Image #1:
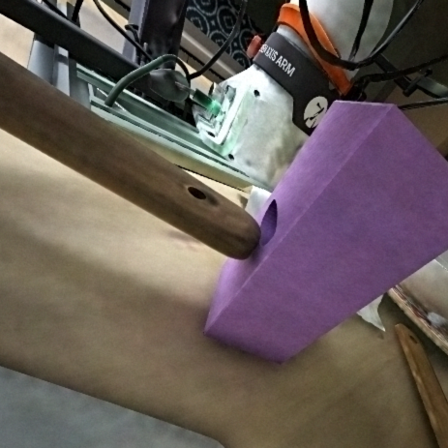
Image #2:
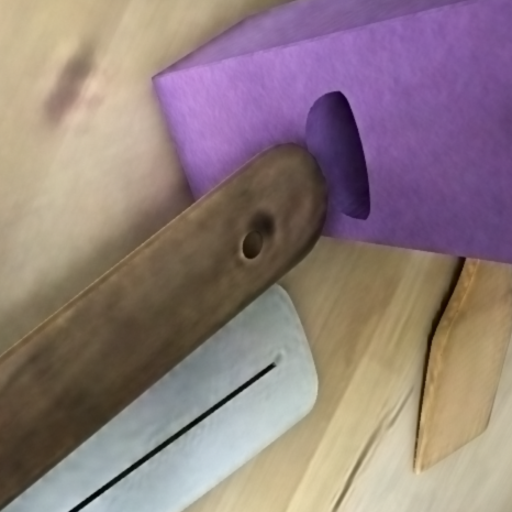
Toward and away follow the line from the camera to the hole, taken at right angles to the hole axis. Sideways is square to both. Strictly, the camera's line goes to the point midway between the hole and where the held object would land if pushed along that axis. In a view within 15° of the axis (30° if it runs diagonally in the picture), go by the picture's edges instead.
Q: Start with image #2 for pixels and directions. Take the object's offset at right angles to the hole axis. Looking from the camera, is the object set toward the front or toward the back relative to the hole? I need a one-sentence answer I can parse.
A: It is set toward the back.
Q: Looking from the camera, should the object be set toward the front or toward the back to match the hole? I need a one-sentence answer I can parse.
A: It should be set toward the front.
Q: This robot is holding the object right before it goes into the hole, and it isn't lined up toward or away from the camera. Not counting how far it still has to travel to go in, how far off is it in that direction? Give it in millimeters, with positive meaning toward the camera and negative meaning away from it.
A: -9.3 mm
